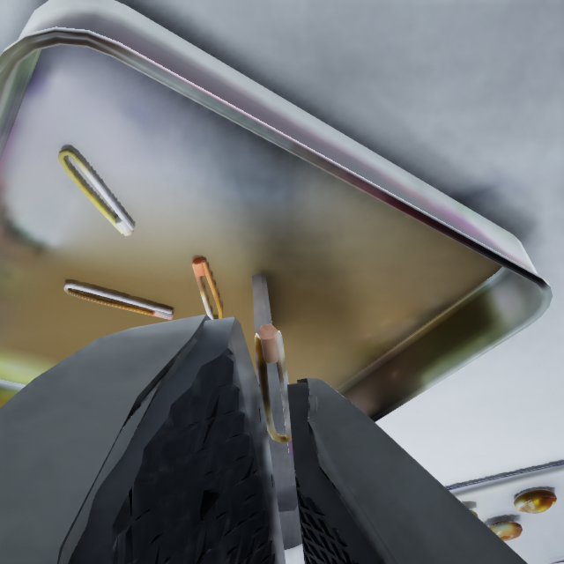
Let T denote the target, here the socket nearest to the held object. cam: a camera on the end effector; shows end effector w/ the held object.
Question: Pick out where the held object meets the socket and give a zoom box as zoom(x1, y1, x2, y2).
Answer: zoom(140, 310, 380, 550)
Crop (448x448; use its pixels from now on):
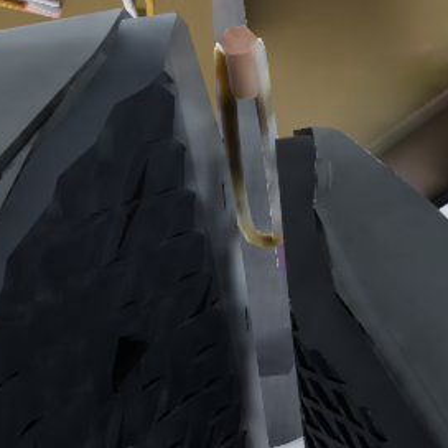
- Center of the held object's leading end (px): [268, 244]
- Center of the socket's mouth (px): [258, 353]
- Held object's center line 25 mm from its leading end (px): [244, 75]
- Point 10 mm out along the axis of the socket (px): [251, 311]
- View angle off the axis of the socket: 19°
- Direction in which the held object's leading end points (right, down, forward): [0.06, 0.65, 0.76]
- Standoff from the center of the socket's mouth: 13.1 mm
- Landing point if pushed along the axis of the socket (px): [275, 305]
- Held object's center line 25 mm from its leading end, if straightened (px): [248, 77]
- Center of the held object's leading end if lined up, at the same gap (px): [249, 297]

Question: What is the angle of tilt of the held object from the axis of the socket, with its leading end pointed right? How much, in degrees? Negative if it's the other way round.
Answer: 0

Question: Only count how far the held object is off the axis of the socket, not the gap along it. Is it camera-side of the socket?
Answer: No.

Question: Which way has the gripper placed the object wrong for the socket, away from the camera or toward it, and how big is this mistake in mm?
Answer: Away from the camera, 4.1 mm.
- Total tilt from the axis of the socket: 1°
